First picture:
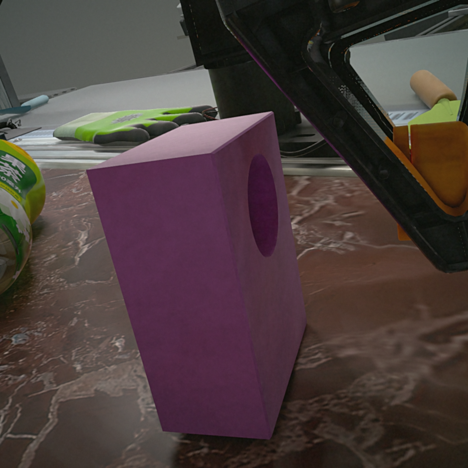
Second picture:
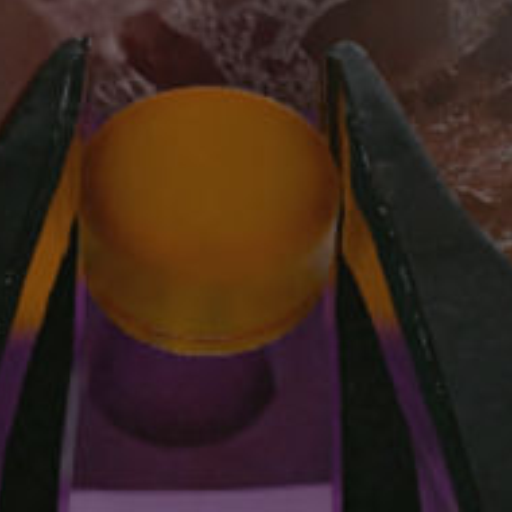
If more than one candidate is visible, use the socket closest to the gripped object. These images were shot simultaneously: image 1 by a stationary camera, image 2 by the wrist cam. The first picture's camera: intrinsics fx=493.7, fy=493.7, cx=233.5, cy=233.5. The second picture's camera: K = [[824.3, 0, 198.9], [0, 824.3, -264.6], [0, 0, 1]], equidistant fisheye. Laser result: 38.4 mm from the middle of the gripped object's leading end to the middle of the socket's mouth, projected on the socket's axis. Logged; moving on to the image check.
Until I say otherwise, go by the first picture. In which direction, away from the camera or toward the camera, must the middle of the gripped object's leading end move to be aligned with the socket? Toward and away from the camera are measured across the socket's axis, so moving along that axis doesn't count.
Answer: Away

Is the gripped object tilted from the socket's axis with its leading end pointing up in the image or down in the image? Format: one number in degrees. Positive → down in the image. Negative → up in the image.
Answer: -1

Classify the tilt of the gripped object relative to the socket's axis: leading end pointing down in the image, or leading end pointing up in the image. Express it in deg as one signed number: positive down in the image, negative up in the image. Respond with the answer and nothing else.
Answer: -1

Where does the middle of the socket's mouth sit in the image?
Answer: [264, 205]

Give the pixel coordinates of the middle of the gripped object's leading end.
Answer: [396, 184]

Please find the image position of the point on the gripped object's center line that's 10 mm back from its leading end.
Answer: [436, 181]

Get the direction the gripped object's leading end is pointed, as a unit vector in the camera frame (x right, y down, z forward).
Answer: [-0.94, 0.04, 0.34]

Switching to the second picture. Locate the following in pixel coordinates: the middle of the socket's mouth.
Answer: [180, 362]

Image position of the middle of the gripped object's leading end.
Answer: [206, 255]

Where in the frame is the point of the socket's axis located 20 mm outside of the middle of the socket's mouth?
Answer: [179, 303]

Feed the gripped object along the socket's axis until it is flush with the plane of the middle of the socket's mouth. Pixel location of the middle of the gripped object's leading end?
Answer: [203, 380]

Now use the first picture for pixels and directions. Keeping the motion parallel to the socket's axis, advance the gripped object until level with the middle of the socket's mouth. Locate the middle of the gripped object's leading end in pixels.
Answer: [259, 197]

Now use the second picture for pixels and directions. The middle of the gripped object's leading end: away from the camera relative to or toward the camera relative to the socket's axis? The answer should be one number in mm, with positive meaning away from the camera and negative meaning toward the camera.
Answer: -4
